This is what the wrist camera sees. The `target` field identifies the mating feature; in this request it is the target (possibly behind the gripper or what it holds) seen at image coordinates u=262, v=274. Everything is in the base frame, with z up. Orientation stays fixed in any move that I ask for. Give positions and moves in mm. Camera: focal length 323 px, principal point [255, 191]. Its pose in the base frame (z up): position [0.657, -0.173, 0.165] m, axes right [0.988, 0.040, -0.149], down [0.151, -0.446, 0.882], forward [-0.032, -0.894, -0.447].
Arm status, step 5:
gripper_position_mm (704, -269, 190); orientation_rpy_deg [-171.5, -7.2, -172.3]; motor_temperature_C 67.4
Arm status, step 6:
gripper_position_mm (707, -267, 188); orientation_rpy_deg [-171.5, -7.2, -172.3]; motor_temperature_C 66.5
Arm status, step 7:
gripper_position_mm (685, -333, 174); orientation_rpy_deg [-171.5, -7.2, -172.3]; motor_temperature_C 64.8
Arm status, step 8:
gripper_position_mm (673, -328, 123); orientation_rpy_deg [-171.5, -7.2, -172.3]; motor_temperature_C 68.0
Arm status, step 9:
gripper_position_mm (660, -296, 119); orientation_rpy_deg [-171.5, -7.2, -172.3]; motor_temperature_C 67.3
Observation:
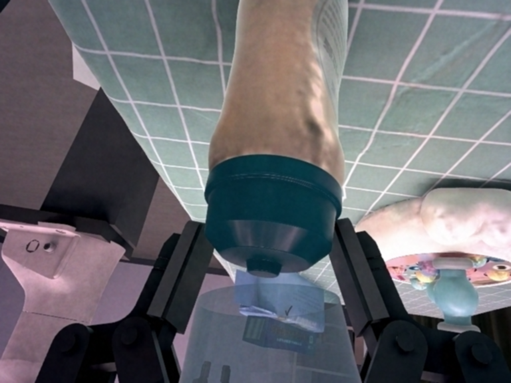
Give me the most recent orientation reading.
[-171.5, -7.2, -172.3]
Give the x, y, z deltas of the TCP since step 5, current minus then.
(-44, -27, -71)
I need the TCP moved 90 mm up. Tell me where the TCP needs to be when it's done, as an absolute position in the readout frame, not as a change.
(660, -296, 209)
